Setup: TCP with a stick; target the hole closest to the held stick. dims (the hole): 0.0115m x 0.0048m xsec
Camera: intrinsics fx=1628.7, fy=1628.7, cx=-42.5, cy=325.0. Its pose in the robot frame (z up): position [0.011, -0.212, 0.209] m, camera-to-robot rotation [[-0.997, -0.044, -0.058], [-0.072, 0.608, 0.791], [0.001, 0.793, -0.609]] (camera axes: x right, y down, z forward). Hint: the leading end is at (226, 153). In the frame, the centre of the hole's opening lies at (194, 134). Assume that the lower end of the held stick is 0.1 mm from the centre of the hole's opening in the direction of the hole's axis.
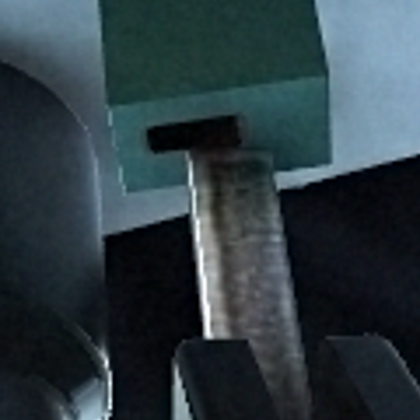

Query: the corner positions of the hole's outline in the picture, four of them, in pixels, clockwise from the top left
(145, 127), (240, 114), (242, 141), (149, 154)

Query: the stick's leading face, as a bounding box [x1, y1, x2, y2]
[182, 142, 271, 164]

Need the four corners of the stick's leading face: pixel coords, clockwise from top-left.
(185, 143), (271, 142), (266, 163), (182, 164)

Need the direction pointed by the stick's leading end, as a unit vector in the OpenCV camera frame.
[0.00, -0.80, 0.60]

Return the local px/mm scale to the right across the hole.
8.2

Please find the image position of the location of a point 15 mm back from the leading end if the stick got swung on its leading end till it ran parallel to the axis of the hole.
(239, 245)

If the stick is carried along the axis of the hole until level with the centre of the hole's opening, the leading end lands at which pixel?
(226, 152)

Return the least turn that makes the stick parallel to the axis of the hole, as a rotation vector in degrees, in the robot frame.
[1, 0, 0]

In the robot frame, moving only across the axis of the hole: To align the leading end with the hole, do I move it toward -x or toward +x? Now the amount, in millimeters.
+x, 5 mm

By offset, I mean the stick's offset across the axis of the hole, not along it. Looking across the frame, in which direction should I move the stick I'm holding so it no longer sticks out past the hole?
To the left.

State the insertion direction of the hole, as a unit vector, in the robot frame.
[0.00, 0.00, -1.00]

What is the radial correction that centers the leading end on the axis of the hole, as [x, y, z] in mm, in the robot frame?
[4.6, -3.0, 0.0]

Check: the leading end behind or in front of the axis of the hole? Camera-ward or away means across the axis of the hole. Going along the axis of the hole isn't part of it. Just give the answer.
behind

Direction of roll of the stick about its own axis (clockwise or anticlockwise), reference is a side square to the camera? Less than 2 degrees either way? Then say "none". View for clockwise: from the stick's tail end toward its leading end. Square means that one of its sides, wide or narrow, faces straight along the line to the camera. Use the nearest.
clockwise

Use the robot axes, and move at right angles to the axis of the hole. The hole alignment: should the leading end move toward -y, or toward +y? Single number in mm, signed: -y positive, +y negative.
3

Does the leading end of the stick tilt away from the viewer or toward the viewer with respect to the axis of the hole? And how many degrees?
toward, 0.7 degrees

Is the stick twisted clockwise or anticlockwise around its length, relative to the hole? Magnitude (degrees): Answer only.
clockwise, 11.0 degrees
